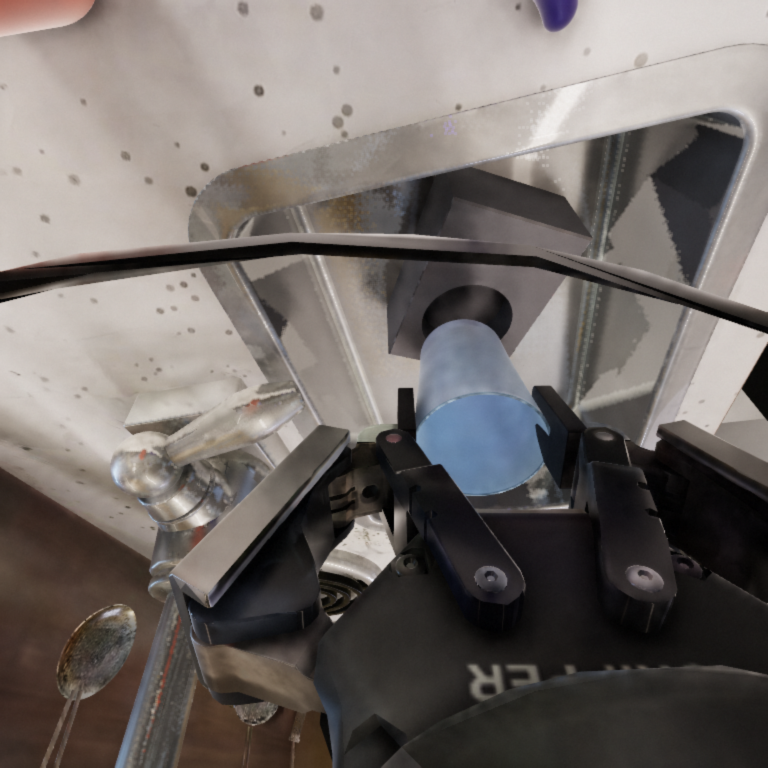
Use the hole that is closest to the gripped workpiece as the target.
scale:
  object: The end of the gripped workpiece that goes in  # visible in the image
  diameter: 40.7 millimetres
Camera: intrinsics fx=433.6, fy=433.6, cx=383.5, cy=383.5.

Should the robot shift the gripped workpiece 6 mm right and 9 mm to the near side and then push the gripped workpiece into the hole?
No. Swing the gripped workpiece's rear end 14° to the far side, pivoting on its leading end. Then make that move, and slide it straight in.
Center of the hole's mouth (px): [466, 322]
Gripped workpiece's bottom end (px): [460, 355]
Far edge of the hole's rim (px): [473, 354]
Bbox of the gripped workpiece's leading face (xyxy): [420, 318, 502, 388]
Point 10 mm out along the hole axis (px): [469, 336]
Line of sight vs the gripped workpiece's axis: 31°
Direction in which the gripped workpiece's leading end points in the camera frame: [0.04, -0.55, 0.83]
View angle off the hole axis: 41°
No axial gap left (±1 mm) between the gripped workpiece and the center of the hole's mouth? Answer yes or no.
No
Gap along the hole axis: 11 mm
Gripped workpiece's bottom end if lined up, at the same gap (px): [470, 338]
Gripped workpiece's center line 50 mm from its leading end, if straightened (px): [478, 440]
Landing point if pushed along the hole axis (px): [457, 339]
